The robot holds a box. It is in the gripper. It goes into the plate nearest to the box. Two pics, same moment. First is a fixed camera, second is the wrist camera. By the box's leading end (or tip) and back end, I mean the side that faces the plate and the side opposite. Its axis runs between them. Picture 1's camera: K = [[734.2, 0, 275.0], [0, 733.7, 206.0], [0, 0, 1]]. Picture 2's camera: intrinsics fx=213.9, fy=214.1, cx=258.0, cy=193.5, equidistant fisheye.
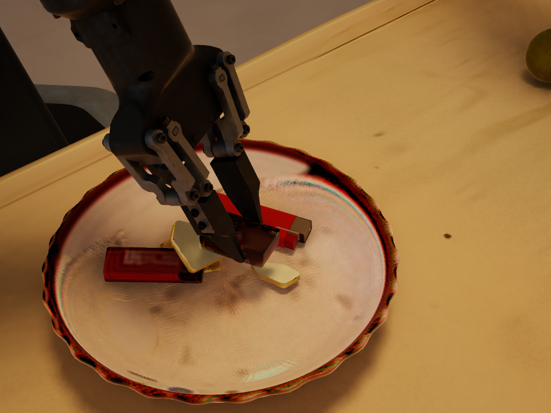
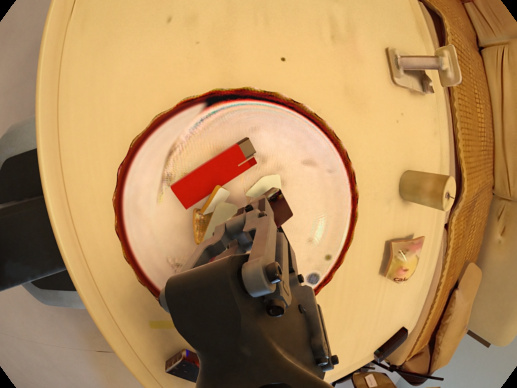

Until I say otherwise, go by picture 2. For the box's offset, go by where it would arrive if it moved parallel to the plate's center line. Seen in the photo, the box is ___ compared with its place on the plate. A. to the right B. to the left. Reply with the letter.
A
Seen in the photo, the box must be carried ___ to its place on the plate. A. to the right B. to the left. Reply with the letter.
B
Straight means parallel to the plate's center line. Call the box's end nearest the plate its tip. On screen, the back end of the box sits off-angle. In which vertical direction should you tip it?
Down
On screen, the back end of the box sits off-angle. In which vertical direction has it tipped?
Up
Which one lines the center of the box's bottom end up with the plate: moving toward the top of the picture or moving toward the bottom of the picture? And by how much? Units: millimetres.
down, 8 mm
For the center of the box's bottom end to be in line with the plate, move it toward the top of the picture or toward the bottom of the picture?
down
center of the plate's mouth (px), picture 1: [222, 249]
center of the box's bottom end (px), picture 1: [237, 244]
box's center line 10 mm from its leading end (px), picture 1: [237, 233]
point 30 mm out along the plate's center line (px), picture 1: [219, 215]
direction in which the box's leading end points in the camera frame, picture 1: [-0.06, 0.73, 0.68]
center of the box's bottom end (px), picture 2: [259, 216]
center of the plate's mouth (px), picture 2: [251, 225]
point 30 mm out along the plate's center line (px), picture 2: [261, 238]
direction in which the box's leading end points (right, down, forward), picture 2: [-0.32, -0.13, 0.94]
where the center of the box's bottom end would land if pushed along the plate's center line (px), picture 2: [257, 215]
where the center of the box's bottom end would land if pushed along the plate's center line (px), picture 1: [237, 248]
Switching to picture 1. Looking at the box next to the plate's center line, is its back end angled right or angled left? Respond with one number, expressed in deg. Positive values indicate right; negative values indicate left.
4
